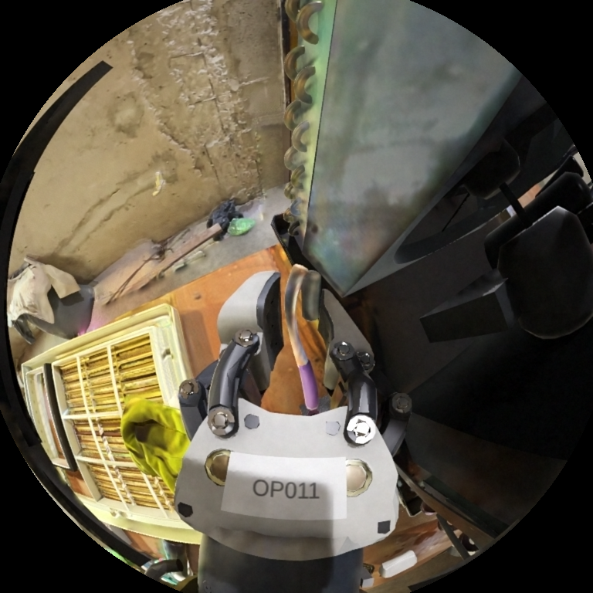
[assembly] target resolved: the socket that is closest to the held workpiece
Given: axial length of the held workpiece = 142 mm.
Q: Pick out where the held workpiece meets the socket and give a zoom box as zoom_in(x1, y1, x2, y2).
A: zoom_in(270, 340, 370, 440)
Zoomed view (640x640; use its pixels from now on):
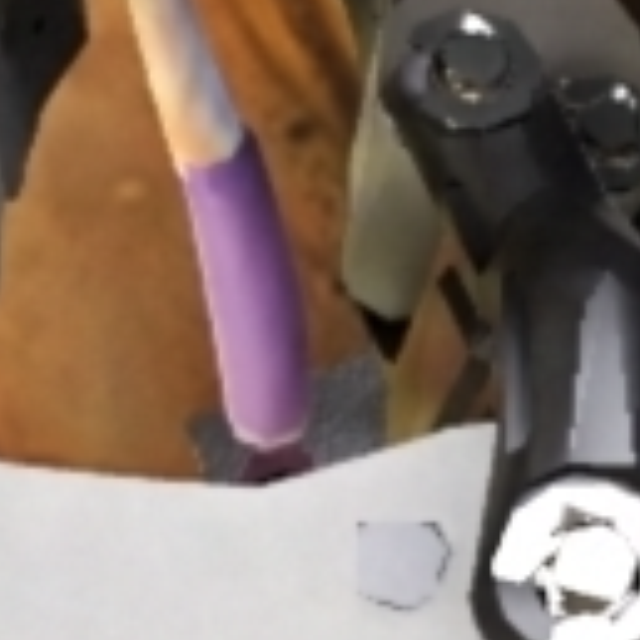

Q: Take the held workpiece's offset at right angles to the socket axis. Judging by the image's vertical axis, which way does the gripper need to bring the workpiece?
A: Down

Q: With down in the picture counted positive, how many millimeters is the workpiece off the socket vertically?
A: -9 mm

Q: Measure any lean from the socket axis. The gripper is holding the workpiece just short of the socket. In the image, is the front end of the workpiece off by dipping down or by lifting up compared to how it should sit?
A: down

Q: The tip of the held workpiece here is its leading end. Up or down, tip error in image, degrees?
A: Down 15.3°

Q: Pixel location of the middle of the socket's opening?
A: (280, 483)

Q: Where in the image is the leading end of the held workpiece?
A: (270, 413)

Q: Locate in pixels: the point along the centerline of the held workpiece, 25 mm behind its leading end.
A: (260, 324)

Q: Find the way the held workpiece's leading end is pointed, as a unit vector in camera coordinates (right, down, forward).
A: [0.11, 0.86, 0.51]

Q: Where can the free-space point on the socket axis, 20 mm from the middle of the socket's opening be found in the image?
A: (277, 454)

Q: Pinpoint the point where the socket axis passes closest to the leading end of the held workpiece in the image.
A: (278, 466)

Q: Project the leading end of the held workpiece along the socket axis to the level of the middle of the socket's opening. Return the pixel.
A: (272, 433)
